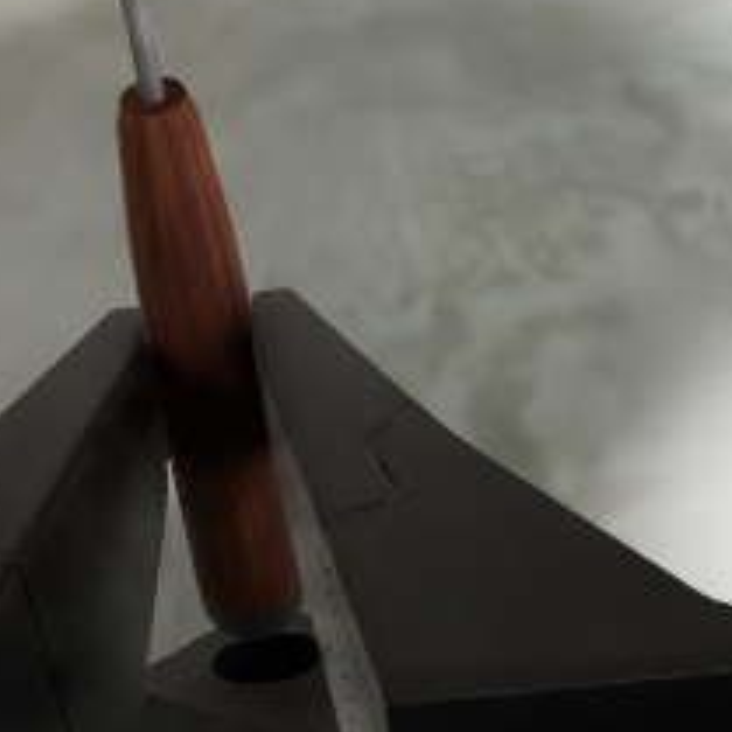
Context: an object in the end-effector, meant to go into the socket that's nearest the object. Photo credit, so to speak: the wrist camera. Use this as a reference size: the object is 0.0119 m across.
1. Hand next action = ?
Tilt the object's tail end 32° further from the camera, pivoting on its leading end. Shift the object 1.5 mm nearer to the camera. Then slide it straight in.
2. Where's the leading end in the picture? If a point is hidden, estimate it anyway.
x=255, y=602
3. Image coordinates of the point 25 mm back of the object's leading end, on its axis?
x=224, y=448
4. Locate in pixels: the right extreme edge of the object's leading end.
x=305, y=593
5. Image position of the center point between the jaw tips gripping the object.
x=218, y=323
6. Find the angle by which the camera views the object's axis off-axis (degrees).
37
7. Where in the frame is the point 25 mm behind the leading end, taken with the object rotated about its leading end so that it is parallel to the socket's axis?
x=219, y=382
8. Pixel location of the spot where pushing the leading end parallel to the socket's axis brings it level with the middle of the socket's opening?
x=263, y=652
